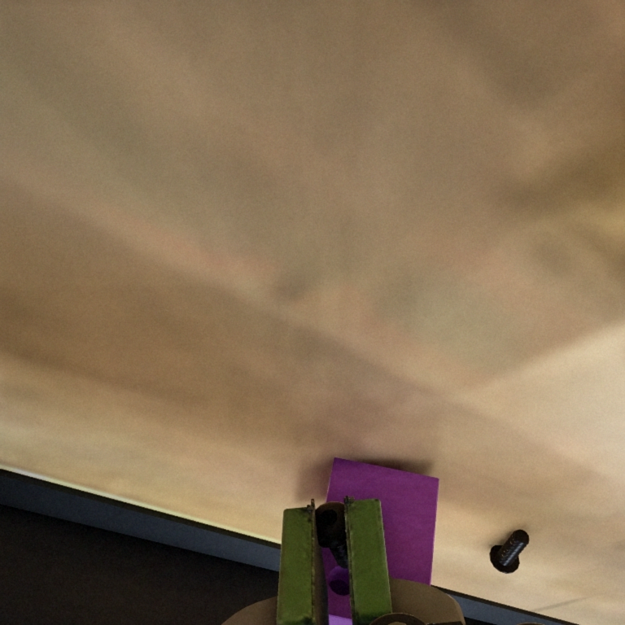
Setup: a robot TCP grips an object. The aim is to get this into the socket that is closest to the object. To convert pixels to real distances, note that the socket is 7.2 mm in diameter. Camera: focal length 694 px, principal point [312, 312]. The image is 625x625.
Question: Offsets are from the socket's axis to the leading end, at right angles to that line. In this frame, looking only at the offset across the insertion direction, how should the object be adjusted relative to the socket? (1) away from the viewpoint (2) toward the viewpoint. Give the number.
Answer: 2
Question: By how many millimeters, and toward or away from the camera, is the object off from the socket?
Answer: 2.5 mm away from the camera.
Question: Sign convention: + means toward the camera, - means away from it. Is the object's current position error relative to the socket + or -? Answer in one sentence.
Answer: The error is -.
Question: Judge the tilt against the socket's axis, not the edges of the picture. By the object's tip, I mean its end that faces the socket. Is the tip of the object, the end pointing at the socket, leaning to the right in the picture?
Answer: Yes
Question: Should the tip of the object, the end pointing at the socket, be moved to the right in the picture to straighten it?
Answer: No
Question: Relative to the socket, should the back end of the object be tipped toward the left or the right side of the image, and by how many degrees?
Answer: Toward the right side, 20.7 degrees
